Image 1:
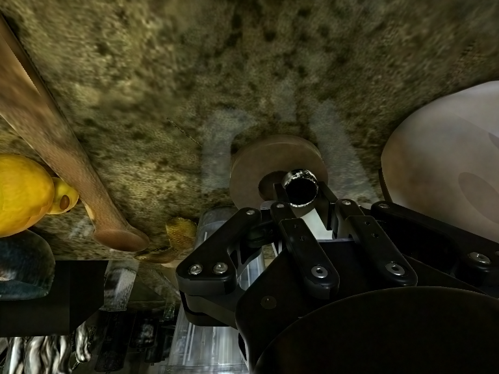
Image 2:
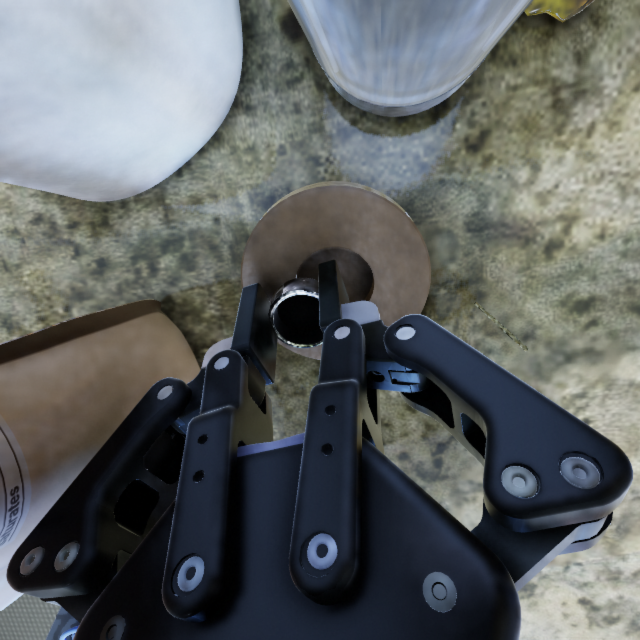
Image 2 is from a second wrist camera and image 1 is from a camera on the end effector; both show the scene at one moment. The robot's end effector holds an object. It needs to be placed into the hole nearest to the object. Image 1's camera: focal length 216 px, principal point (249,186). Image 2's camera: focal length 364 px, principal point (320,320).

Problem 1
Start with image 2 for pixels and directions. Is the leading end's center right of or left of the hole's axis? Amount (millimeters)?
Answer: 12 mm left
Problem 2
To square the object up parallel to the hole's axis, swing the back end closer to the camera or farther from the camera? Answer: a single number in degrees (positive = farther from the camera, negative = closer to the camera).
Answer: -2.3
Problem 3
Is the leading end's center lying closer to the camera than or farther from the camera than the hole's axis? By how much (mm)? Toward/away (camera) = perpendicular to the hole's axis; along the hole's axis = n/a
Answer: 11 mm farther
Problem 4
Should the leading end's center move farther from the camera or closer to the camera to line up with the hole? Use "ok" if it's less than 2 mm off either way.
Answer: closer
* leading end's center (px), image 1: (298,184)
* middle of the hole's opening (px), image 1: (278,188)
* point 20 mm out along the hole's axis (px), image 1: (281,204)
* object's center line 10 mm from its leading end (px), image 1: (300,191)
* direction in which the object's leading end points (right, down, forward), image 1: [0.01, -0.53, 0.85]
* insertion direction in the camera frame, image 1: [-0.01, -0.58, 0.82]
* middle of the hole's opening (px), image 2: (334,285)
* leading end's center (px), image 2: (304,306)
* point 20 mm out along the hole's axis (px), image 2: (333,307)
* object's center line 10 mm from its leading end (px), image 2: (302,319)
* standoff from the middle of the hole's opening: 3 mm
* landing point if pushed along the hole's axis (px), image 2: (304,304)
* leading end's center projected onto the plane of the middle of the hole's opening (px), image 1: (297,182)
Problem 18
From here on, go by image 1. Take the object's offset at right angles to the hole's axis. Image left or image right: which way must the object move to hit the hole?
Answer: Image left
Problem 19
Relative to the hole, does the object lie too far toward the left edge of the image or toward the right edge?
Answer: It lies too far toward the right edge.
